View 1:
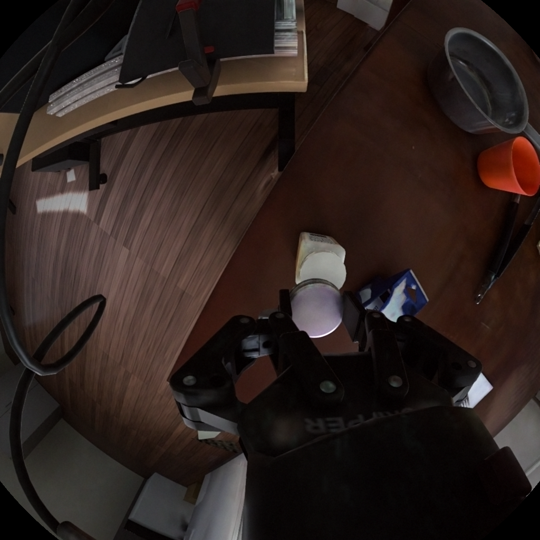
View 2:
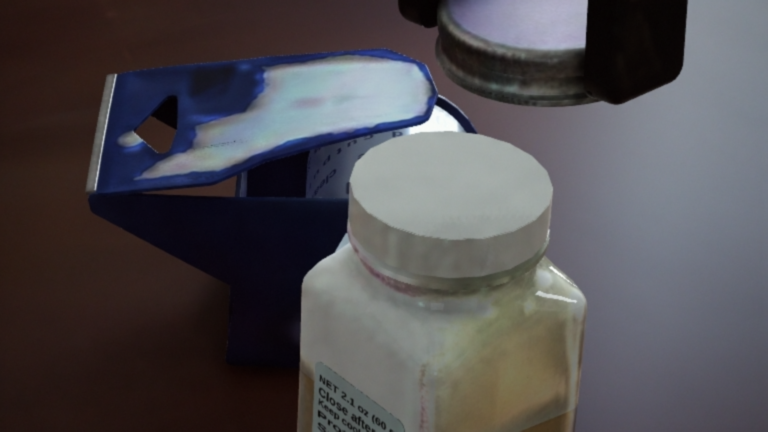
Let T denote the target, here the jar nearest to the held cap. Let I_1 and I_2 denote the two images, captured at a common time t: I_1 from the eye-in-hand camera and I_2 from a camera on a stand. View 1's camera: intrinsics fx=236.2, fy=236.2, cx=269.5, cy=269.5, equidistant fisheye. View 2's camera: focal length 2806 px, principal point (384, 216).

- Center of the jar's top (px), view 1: (323, 274)
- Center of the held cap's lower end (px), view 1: (314, 306)
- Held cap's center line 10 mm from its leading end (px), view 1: (316, 311)
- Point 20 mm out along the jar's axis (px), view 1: (326, 282)
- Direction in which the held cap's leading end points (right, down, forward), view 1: [0.02, -0.23, 0.97]
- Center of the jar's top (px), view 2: (451, 183)
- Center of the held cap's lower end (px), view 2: (553, 50)
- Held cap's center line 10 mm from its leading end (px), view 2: (552, 3)
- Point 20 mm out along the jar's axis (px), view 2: (457, 93)
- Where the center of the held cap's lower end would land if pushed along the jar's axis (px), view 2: (543, 168)
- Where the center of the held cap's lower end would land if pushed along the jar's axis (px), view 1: (311, 293)
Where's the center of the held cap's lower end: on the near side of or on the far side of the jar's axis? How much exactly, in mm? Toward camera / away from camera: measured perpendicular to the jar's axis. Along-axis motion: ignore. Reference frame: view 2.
8.0 mm to the far side
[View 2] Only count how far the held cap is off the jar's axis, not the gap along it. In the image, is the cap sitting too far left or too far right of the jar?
Right
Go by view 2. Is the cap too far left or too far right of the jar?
right
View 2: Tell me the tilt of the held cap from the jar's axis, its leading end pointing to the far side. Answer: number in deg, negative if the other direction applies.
-1.3
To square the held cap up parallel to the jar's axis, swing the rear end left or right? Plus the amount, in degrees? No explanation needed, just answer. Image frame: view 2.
5.4° right
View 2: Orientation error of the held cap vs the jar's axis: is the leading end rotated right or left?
Right
